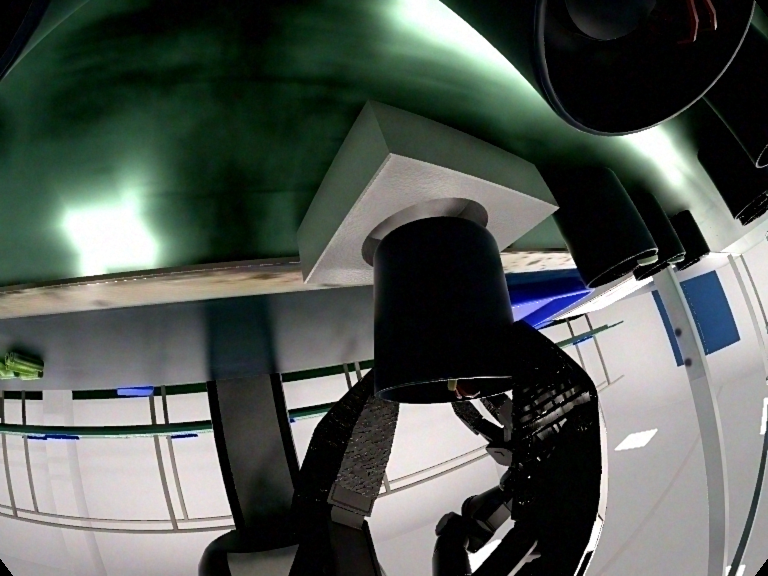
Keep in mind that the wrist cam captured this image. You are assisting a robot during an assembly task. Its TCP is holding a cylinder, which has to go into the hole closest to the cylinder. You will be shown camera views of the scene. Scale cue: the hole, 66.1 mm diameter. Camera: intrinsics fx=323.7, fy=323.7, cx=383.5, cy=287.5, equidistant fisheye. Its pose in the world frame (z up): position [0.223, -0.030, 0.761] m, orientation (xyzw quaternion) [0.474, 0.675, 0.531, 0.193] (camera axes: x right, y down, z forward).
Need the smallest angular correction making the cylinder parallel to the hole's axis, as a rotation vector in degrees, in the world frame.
[-14, -1, 0]

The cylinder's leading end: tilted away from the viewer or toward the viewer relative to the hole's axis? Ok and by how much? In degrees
Away, 10°

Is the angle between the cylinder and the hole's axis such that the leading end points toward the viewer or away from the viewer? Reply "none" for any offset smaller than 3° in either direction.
Away

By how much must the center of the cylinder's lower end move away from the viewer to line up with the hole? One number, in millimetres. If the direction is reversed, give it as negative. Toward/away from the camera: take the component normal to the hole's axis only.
-5.2

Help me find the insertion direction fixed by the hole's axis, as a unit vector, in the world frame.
[0.00, 0.00, -1.00]

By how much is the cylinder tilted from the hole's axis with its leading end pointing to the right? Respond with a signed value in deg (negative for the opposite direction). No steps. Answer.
+10

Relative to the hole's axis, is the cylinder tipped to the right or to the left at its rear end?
Left

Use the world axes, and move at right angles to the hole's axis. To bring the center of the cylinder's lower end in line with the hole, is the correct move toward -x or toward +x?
-x
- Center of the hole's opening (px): (426, 239)
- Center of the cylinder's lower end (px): (435, 254)
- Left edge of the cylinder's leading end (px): (377, 265)
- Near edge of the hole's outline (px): (413, 204)
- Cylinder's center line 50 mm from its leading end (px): (446, 351)
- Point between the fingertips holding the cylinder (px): (453, 334)
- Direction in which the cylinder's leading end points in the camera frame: [-0.02, -0.88, 0.47]
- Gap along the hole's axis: 7.3 mm
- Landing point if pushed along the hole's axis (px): (431, 242)
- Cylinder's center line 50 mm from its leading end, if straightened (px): (467, 350)
